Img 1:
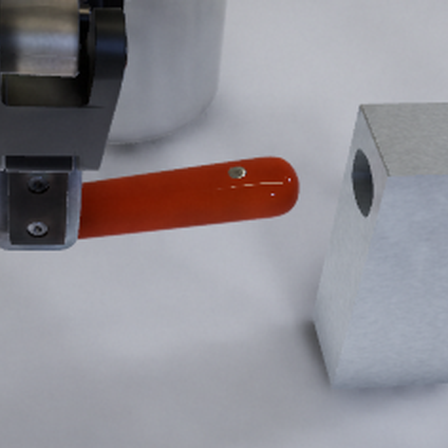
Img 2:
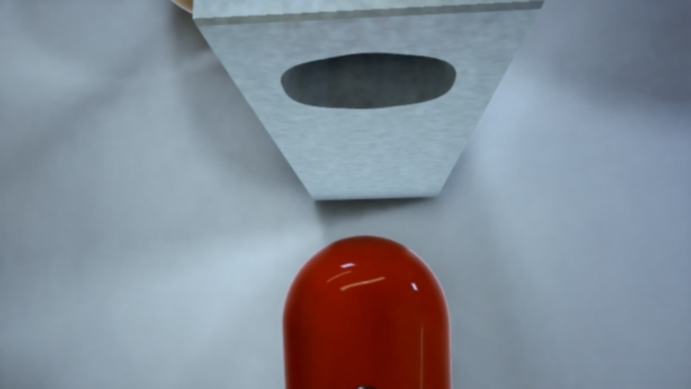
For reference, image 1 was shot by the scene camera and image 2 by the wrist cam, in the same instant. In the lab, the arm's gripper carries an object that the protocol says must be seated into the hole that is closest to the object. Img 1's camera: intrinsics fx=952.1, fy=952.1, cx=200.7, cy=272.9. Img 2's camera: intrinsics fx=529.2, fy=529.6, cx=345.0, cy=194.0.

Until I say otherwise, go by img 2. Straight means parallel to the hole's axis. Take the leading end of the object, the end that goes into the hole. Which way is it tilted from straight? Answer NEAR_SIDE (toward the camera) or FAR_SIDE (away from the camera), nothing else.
NEAR_SIDE
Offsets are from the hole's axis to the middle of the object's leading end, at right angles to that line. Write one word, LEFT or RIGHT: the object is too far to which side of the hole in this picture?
LEFT
